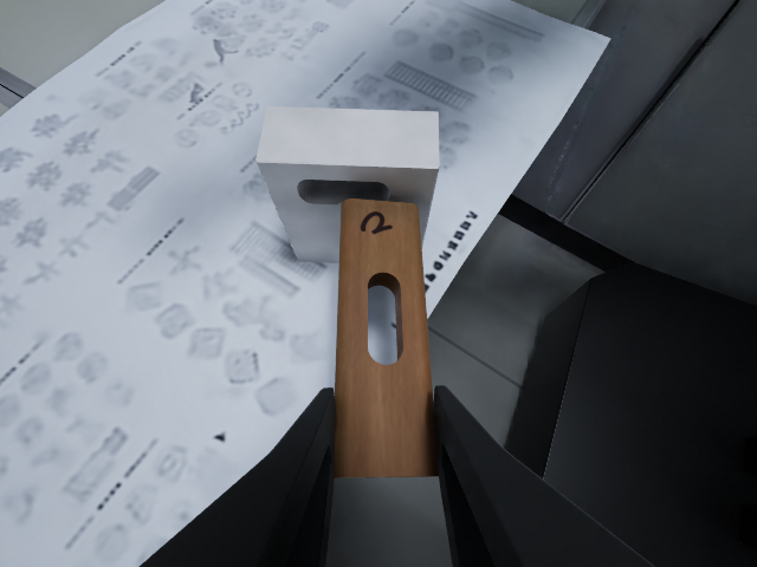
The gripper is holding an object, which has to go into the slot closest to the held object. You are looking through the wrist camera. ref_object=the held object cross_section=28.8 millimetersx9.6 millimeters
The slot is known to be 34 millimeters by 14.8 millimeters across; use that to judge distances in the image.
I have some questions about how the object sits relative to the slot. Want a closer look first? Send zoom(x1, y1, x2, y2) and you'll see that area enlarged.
zoom(150, 137, 580, 567)
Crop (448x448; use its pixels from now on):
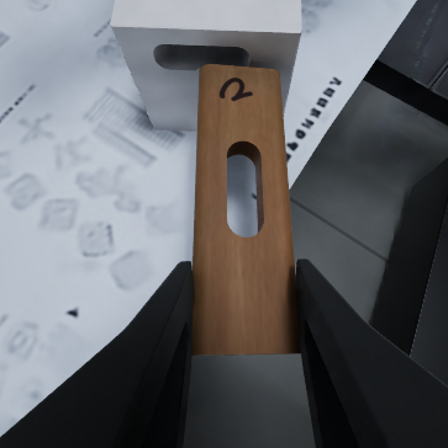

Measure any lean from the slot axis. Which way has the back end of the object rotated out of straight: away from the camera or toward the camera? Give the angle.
Toward the camera, 4°

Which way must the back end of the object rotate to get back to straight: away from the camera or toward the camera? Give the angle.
Away from the camera, 4°

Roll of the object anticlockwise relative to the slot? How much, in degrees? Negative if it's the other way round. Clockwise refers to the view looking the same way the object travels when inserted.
-8
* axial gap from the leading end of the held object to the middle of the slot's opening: 4.4 mm

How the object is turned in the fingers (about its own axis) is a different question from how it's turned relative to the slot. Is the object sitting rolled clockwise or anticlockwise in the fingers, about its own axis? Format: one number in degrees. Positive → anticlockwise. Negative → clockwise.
-9
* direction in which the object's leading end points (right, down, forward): [-0.02, -0.89, 0.45]
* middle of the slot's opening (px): [202, 58]

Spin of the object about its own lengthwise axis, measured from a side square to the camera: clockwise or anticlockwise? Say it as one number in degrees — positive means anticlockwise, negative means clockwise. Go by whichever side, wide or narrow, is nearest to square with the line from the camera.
-9
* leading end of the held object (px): [239, 75]

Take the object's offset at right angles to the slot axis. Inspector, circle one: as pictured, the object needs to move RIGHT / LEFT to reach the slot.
Left

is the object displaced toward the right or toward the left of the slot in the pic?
toward the right

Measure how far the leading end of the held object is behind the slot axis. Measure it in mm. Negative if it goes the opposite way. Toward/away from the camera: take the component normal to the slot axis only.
1.5

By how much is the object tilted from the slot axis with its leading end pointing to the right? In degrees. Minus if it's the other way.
-3
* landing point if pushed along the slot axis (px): [240, 64]
